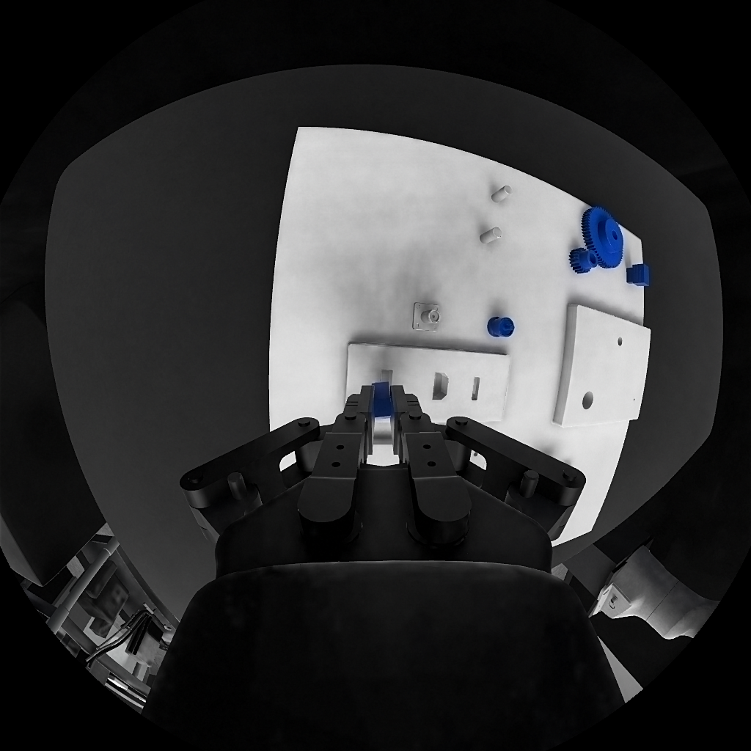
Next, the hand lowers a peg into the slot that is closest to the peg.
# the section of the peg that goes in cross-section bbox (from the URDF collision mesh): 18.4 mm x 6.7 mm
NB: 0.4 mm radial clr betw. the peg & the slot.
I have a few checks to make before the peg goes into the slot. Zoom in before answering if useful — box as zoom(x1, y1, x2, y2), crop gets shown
zoom(330, 350, 430, 450)
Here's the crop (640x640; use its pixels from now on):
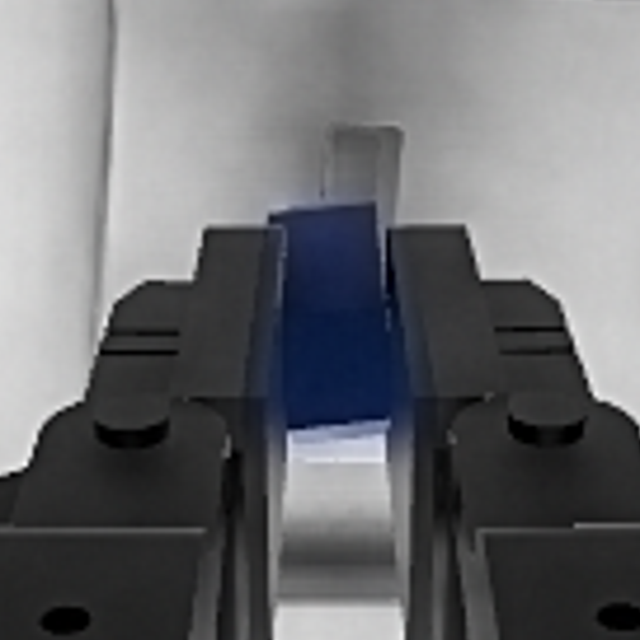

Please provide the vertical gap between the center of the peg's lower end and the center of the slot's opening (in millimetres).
7.2

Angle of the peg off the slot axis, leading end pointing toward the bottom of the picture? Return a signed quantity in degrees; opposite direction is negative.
+1

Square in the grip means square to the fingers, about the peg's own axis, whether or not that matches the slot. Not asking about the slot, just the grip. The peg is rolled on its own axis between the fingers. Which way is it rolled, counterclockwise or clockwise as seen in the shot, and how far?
Counterclockwise, 7°

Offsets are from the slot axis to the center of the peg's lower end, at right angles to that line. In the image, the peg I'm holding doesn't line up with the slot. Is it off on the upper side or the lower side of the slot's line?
lower

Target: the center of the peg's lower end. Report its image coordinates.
(335, 296)

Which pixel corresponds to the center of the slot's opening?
(358, 222)

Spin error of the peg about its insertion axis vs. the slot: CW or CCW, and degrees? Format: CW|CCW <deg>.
CCW 11

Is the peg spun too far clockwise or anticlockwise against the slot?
anticlockwise

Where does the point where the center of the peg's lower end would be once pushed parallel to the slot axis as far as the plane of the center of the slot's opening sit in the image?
(322, 279)

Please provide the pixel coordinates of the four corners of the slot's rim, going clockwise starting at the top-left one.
(328, 122), (404, 126), (388, 318), (313, 317)

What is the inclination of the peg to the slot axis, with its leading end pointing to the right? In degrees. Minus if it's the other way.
+10

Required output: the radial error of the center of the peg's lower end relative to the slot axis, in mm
6.8
